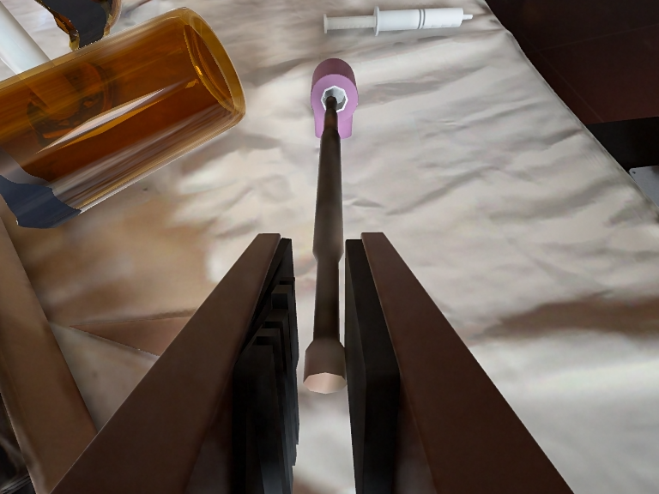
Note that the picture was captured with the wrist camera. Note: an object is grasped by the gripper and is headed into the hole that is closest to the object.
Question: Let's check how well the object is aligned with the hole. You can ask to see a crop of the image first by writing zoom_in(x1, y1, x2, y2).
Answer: zoom_in(290, 50, 390, 150)
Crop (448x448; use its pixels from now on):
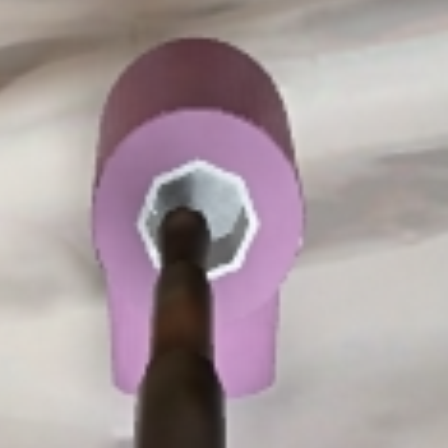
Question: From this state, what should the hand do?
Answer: It's lined up and straight, so push it straight in.
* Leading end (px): (183, 231)
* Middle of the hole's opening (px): (197, 223)
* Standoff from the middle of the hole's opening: 2.6 mm
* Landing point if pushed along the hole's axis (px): (183, 223)
